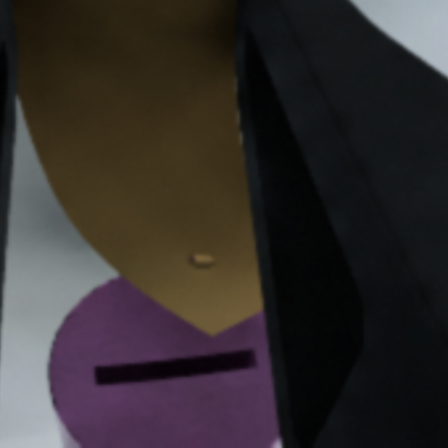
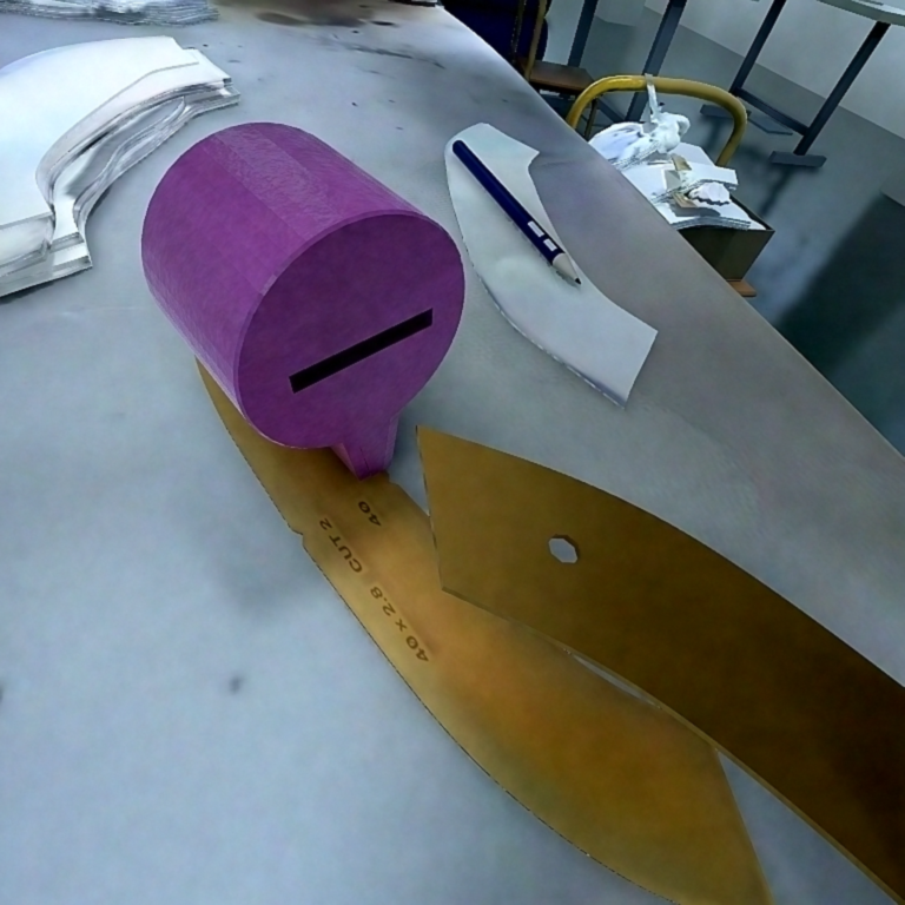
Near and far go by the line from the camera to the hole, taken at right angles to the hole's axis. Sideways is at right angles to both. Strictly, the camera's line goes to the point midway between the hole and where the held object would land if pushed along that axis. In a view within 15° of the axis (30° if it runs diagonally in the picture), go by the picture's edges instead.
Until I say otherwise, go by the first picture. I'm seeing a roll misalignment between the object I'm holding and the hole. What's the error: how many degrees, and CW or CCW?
11.7° CW

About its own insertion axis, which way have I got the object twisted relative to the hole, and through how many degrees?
Clockwise, through 11.7 degrees.

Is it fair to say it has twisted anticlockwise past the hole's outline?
No

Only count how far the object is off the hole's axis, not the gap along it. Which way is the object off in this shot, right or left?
It's off to the right.
